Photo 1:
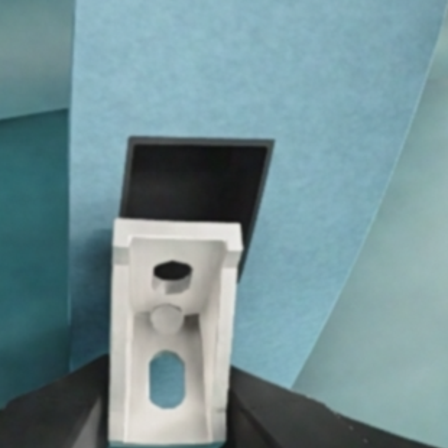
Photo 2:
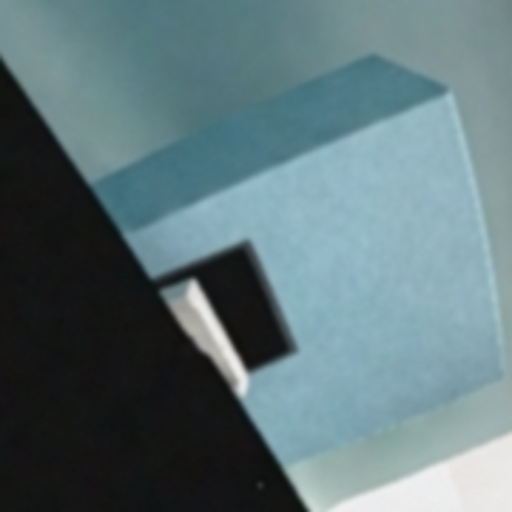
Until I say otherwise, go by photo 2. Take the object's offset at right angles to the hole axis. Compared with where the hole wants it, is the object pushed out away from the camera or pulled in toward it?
Pulled in

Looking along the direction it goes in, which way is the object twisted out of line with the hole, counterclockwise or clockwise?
It's twisted 4° counterclockwise out of line.

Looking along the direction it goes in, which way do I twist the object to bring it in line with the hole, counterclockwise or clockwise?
Twist it 4° clockwise.

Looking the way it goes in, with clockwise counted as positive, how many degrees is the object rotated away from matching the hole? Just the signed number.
-4

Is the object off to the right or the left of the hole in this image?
The left

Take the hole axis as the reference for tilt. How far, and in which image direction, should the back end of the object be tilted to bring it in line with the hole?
14° to the right
